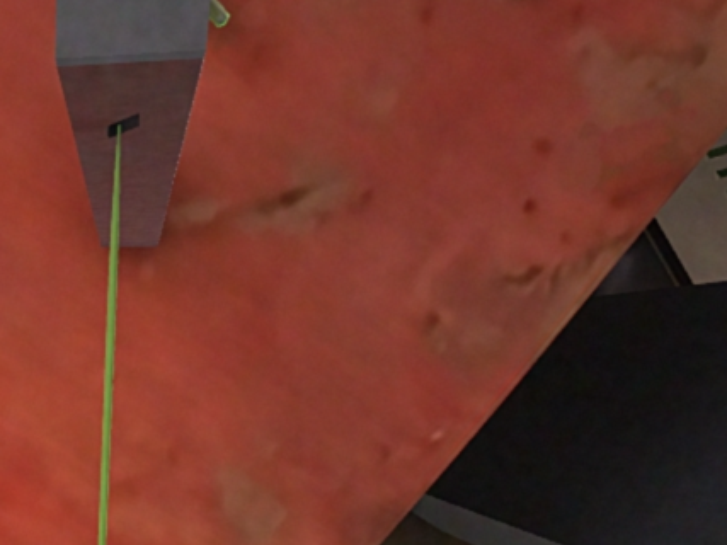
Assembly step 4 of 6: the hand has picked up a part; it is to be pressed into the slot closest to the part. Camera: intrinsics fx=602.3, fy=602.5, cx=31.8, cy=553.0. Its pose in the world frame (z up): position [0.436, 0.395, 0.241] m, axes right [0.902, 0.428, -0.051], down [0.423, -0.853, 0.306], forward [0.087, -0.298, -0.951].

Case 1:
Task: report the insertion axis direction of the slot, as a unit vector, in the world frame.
[-0.42, 0.91, 0.00]
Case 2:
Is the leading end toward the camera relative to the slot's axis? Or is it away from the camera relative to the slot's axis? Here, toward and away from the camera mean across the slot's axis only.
Toward
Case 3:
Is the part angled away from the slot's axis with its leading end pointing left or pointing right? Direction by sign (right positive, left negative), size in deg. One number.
0
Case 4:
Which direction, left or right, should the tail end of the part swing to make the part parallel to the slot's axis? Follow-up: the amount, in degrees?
0°
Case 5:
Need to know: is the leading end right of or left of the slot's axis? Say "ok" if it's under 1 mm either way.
ok
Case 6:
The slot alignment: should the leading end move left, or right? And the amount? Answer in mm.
Right, 1 mm
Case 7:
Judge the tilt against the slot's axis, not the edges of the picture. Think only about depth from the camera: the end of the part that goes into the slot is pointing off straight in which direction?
Away from the camera
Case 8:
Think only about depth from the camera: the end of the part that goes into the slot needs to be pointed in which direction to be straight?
Toward the camera
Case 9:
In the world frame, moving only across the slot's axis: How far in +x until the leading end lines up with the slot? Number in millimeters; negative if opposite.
1
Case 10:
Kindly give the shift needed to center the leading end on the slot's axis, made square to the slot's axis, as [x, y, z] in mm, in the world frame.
[0.6, 0.3, -2.3]
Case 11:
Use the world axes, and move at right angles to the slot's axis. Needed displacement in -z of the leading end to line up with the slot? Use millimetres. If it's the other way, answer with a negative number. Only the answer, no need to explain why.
2
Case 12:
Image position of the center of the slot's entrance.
[122, 126]
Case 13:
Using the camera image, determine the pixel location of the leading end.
[119, 124]
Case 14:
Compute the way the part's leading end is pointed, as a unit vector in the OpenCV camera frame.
[0.01, -0.97, -0.23]
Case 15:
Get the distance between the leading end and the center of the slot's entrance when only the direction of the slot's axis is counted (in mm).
0 mm
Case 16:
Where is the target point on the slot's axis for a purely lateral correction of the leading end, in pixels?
[122, 130]
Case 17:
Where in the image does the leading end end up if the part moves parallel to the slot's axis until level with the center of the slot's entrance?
[119, 120]
